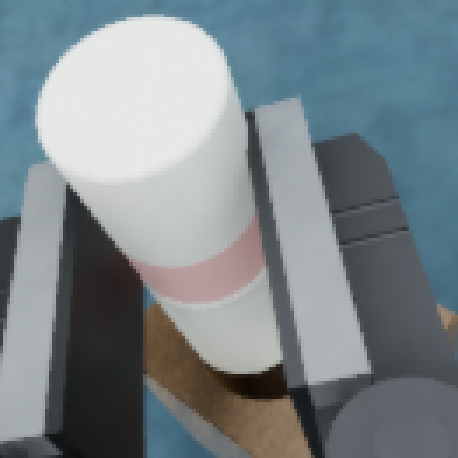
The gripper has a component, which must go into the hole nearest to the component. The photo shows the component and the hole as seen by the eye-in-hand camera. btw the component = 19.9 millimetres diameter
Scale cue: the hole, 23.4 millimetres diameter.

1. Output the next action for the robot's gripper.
Tilt the component's rear end 5° away from the viewer, pivoting on its leading end. Move the component 2 mm to the right and 3 mm toward the viewer. Then slide it straight in.
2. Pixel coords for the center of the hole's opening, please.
(267, 333)
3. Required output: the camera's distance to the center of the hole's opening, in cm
12.4 cm
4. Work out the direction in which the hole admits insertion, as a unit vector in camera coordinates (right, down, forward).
[0.26, 0.49, 0.83]
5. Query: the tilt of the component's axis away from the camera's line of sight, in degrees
24
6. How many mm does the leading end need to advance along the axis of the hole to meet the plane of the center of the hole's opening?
3 mm
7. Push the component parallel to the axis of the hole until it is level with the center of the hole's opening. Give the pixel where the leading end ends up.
(250, 326)
